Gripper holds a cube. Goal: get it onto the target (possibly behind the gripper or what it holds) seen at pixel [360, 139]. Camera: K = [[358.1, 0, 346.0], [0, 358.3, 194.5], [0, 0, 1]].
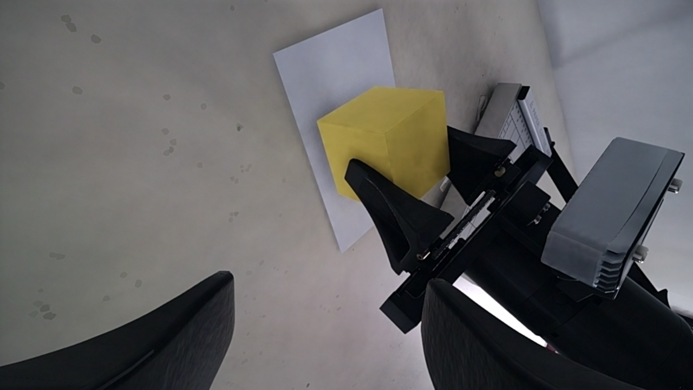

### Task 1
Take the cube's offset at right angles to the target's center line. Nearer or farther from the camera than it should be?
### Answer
nearer
